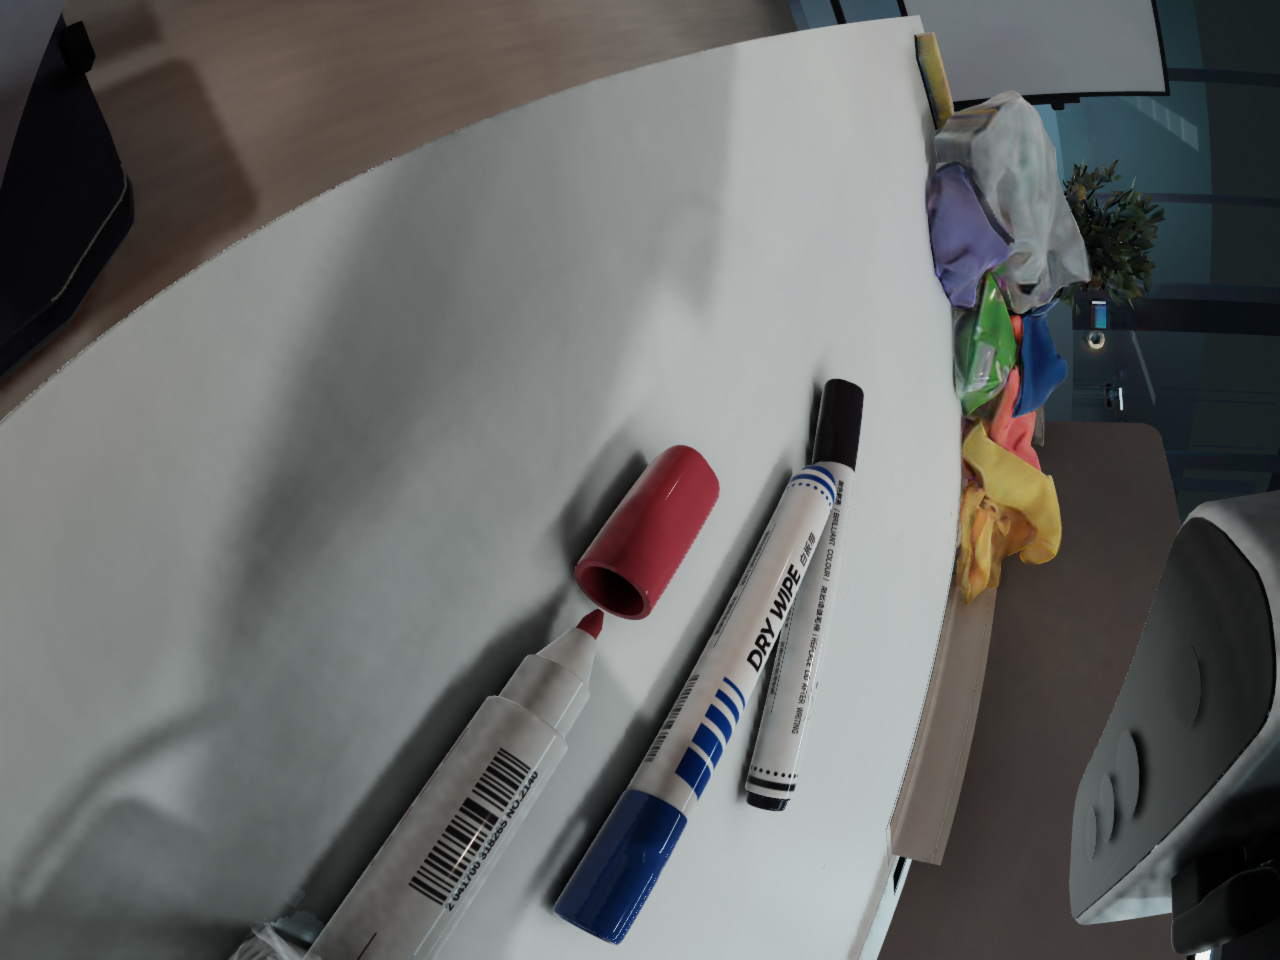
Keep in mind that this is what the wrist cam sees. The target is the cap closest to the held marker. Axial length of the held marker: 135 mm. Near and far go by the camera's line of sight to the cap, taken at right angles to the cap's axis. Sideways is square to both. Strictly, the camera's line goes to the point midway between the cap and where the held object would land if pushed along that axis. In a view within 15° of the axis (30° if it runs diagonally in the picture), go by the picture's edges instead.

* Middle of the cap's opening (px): x=611, y=591
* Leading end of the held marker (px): x=600, y=610
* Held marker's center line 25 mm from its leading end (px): x=522, y=730
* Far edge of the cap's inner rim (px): x=602, y=605
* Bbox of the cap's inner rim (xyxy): [580, 566, 644, 615]
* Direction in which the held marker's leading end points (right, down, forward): [0.45, -0.64, 0.62]

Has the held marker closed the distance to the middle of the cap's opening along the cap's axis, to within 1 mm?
No
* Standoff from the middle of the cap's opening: 2.9 mm
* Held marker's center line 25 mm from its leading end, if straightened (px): x=520, y=729
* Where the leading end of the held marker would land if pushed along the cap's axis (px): x=608, y=598

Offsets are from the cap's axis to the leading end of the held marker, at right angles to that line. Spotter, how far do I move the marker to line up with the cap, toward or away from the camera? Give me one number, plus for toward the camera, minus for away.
+2.5 mm

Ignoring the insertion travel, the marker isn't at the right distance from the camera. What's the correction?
Bring it closer to the camera.

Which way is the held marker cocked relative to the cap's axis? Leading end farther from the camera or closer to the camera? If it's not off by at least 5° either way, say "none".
none

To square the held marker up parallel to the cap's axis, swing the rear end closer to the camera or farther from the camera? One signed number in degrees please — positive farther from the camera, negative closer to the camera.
-1

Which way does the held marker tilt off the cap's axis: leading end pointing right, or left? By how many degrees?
1° left

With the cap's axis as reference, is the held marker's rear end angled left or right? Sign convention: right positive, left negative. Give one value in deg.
1
